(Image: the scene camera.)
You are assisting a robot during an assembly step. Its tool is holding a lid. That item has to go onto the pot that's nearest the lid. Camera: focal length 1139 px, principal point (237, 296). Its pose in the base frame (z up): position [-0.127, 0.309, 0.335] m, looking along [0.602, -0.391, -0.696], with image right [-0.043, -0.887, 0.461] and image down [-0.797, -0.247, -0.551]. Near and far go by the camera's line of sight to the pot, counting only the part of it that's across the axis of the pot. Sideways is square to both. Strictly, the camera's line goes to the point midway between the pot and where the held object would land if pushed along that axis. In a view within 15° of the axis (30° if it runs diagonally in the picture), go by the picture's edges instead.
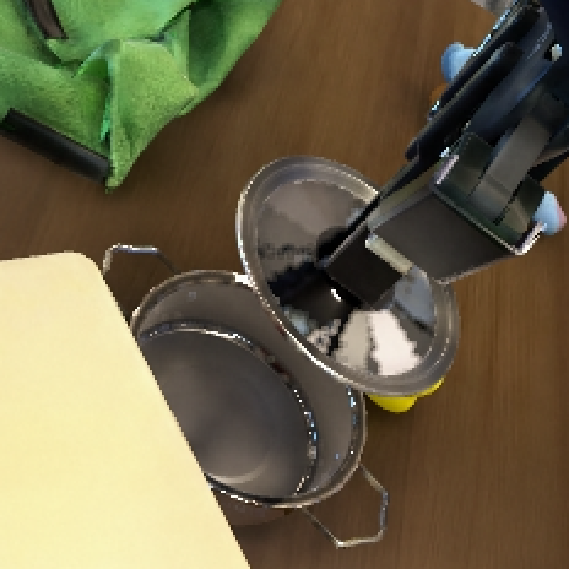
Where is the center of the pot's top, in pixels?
(251, 381)
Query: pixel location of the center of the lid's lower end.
(348, 274)
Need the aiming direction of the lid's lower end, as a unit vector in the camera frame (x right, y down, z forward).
[-0.54, 0.48, 0.69]
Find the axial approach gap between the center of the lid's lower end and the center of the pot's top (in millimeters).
44.1 mm
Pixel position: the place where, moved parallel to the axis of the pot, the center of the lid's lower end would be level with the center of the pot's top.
(288, 339)
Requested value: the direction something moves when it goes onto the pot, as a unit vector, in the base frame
[0.00, 0.00, -1.00]
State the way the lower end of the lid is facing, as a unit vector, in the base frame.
[0.05, 0.09, -0.99]
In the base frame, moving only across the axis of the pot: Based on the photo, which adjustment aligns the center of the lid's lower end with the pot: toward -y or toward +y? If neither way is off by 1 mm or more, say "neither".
+y
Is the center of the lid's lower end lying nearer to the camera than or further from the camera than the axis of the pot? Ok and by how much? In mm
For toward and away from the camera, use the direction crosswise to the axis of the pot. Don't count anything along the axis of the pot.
Further, 29.2 mm
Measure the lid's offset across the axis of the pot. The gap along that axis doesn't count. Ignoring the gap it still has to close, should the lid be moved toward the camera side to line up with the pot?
Yes
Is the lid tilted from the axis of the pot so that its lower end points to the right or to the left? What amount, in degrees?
Left, 6 deg
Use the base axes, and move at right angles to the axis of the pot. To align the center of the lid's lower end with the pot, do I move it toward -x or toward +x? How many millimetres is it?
-x, 23.6 mm
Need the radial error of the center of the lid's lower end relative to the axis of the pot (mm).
29.2 mm
